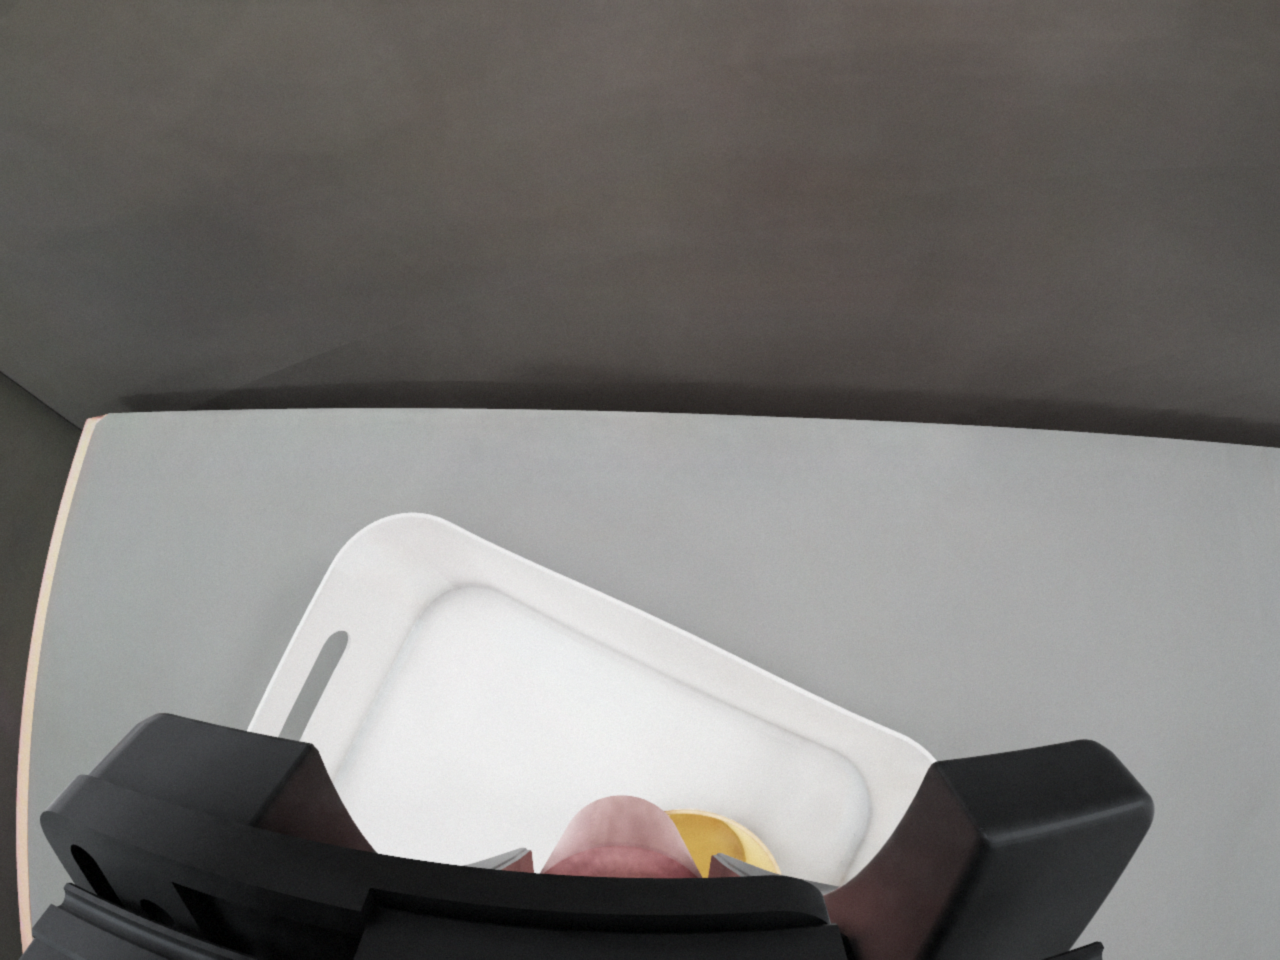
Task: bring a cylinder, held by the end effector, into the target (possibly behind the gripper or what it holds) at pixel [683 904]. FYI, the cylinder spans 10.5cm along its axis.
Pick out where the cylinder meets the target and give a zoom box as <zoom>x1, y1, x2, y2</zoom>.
<zoom>380, 380, 960, 960</zoom>
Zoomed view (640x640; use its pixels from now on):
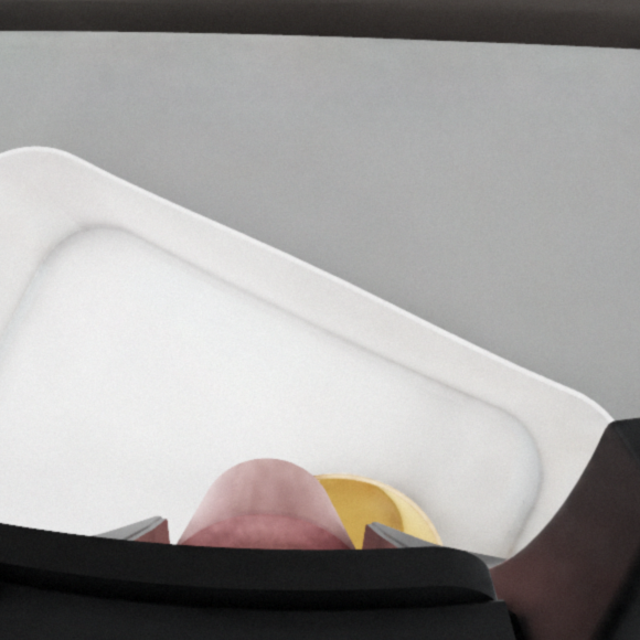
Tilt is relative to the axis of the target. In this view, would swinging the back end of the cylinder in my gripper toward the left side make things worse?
No
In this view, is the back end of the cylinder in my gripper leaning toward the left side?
No
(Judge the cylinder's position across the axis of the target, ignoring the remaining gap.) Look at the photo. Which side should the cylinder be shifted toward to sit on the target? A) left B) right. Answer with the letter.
B
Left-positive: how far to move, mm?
-22 mm
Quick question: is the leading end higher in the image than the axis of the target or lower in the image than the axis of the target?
higher
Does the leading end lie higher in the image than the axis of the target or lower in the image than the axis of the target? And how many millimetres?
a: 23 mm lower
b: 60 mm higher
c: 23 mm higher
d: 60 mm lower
c
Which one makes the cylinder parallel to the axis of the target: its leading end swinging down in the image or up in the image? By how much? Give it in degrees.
0°
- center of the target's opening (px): (334,579)
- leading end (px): (266,520)
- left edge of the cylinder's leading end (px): (200,519)
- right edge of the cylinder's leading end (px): (333,520)
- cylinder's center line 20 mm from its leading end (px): (266,533)
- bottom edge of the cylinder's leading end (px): (266,581)
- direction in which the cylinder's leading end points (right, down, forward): [-0.02, 0.37, 0.93]
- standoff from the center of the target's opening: 7 mm
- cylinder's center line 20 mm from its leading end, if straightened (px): (258,533)
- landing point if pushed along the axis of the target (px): (269,517)
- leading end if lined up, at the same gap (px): (333,584)
